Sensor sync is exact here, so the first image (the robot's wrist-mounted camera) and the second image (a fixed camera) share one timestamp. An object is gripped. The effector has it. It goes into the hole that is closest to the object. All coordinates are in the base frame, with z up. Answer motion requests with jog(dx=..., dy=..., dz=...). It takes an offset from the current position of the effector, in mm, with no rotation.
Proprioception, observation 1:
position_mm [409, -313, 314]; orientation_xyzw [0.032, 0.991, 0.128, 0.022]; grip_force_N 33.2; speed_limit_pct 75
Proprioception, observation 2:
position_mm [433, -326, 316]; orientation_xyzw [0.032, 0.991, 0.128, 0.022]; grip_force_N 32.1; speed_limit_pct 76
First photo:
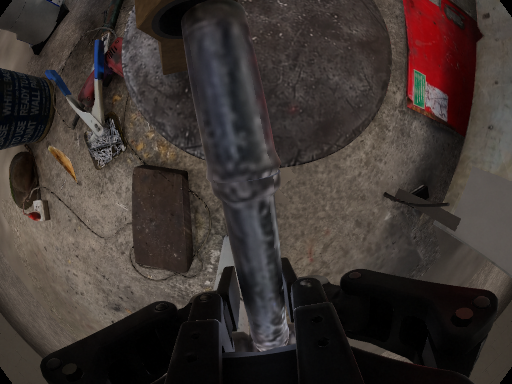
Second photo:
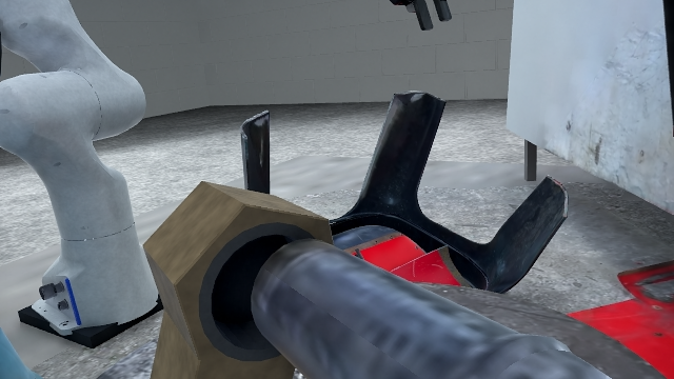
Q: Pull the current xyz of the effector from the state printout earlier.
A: [433, -326, 316]
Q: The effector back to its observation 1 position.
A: jog(dx=-24, dy=13, dz=-2)
